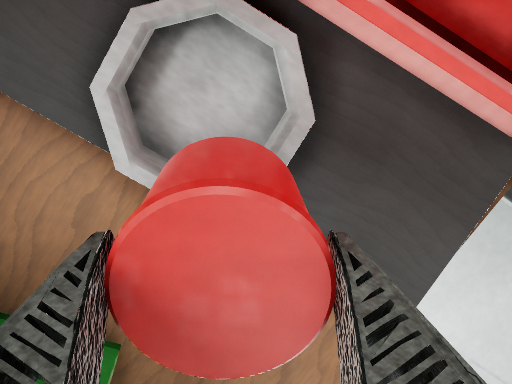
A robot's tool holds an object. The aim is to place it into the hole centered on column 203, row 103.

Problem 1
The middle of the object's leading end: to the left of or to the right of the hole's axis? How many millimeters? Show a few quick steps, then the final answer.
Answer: Leading end at (226, 204), hole at (203, 103)
Gap along the axis ≈ 27.9 mm
Pushed straight in, it lands at (228, 173)
Its miss has a component of 23.6 px right
Scale that way ≈ 3.84 px/mm
Offset = 23.6 / 3.84 = 6.1 mm
So: 6.1 mm right
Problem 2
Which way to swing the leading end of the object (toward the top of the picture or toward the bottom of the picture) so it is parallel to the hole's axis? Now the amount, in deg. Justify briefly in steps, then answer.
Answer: Leading end at (226, 204)
30 mm back along its center line: (221, 280)
If it were straight, that would be at (223, 253)
The difference has a component of 28.0 px toward the bottom of the picture
At about 5.29 px/mm, that's 28.0 / 5.29 = 5.3 mm
Its back end leans asin(5.3 / 30) = 10° that way, so its leading end points toward the top of the picture
So: 10 degrees down
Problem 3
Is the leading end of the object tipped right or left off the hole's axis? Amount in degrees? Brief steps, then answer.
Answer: Leading end at (226, 204)
30 mm back along its center line: (221, 280)
If it were straight, that would be at (223, 253)
The difference has a component of 2.2 px left
At about 5.69 px/mm, that's 2.2 / 5.69 = 0.4 mm
Its back end leans asin(0.4 / 30) = 1° that way, so its leading end points right
So: 1 degree right
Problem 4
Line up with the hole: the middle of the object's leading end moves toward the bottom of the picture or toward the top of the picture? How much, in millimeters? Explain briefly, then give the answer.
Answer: Leading end at (226, 204), hole at (203, 103)
Gap along the axis ≈ 27.9 mm
Pushed straight in, it lands at (228, 173)
Its miss has a component of 70.2 px toward the bottom of the picture
Scale that way ≈ 3.79 px/mm
Offset = 70.2 / 3.79 = 18.5 mm
So: 18.5 mm up
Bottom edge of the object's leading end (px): (227, 266)
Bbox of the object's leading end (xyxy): [152, 135, 298, 265]
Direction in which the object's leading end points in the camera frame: [-0.02, -0.44, 0.90]
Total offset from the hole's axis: 19.5 mm
